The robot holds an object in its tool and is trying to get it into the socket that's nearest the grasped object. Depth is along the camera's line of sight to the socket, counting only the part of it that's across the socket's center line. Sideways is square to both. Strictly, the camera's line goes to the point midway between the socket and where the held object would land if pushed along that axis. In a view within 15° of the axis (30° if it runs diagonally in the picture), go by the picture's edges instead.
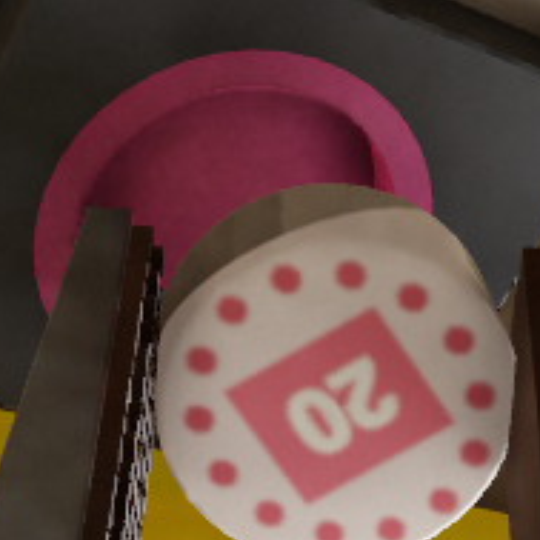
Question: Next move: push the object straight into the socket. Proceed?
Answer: Not yet. Swing the object's rear end 6° right and 13° to the far side, pivoting on its leading end. Shift the object 3.6 mm left and 3.7 mm to the near side. Then push it straight in.

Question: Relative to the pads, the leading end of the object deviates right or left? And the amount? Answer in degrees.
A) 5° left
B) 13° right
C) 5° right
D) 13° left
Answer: A

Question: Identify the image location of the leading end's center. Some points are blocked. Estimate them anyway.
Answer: (326, 345)

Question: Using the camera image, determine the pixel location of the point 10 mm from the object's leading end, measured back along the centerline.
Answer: (334, 384)

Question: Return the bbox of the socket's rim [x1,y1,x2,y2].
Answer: [71, 86, 397, 379]

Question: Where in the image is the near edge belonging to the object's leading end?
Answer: (259, 197)

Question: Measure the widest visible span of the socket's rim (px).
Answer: 334

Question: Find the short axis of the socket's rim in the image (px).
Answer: 284

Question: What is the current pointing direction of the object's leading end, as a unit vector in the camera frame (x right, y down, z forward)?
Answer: [-0.09, -0.38, 0.92]

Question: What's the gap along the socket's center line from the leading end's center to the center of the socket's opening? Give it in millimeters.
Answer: 20.2 mm

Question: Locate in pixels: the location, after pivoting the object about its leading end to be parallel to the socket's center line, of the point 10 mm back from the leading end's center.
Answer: (351, 397)

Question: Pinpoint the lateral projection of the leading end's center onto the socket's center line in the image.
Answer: (281, 333)

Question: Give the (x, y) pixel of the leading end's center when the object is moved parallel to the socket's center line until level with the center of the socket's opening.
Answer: (279, 250)
